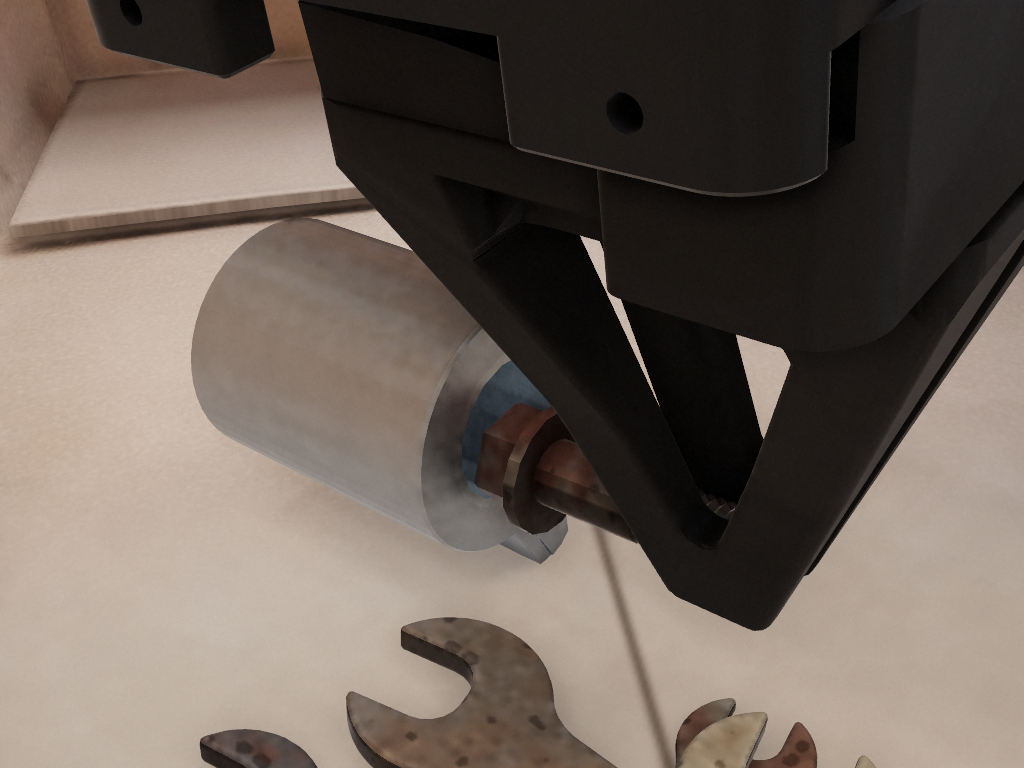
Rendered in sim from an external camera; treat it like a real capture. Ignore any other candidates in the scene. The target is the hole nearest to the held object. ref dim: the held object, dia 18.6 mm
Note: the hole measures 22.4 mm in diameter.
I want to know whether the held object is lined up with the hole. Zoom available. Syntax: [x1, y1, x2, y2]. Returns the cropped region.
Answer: [350, 330, 680, 660]
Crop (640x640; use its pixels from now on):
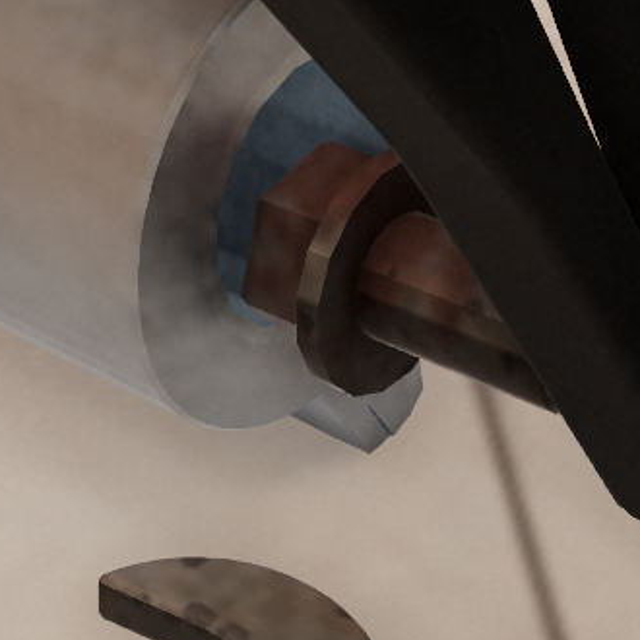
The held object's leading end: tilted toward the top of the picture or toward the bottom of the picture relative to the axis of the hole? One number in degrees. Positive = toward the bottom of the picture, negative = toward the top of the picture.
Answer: 1
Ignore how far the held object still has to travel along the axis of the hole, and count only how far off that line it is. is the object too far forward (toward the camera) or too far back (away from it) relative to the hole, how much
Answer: too far forward, 1 mm
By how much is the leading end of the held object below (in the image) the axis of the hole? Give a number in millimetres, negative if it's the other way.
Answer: 4
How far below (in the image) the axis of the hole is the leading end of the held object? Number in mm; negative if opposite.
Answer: 4
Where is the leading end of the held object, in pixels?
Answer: (302, 238)
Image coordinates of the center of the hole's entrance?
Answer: (314, 187)
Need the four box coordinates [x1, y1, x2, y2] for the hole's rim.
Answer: [216, 47, 403, 325]
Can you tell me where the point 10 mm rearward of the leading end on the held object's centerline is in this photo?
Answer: (407, 279)
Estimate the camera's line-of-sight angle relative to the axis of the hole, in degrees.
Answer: 57
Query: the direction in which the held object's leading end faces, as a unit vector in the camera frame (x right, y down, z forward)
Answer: [-0.78, -0.28, 0.56]
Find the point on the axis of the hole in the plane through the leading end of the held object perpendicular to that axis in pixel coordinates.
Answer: (327, 193)
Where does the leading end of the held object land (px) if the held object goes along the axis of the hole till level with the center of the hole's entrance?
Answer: (288, 232)
